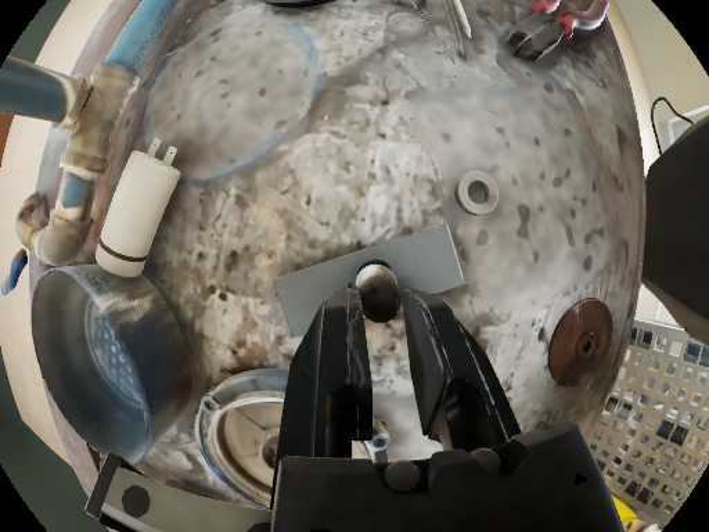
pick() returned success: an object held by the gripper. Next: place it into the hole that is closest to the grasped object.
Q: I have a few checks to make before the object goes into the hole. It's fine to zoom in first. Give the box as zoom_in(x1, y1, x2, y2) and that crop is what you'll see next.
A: zoom_in(290, 230, 430, 370)
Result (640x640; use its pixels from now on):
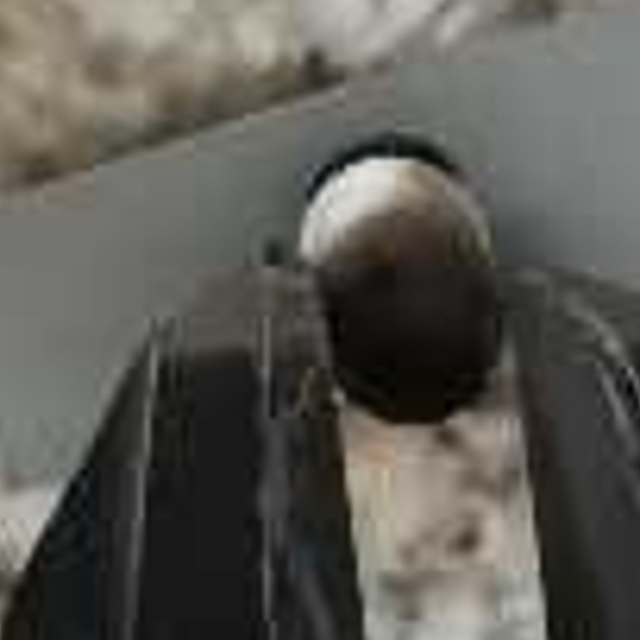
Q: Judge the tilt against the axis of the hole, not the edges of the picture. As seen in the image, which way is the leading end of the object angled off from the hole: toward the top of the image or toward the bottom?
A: top
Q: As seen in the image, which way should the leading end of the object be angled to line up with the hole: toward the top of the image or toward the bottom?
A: bottom
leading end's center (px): x=392, y=246
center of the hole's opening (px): x=393, y=231
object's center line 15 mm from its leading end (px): x=407, y=333
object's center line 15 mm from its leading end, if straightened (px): x=399, y=272
